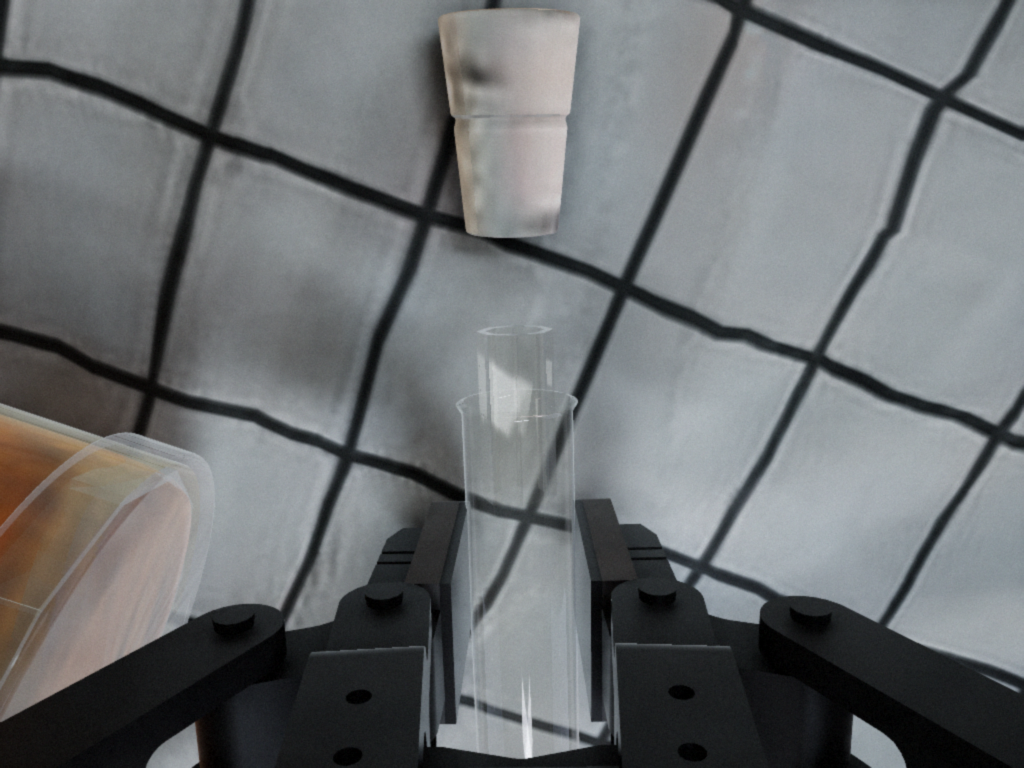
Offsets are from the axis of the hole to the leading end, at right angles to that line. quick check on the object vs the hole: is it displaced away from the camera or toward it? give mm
away from the camera, 2.2 mm
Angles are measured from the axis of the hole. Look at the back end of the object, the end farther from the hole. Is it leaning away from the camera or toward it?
Toward it
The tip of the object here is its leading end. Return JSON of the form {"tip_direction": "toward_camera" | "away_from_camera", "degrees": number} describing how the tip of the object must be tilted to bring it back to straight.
{"tip_direction": "toward_camera", "degrees": 6}
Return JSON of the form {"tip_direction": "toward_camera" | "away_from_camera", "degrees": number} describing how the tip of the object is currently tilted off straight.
{"tip_direction": "away_from_camera", "degrees": 6}
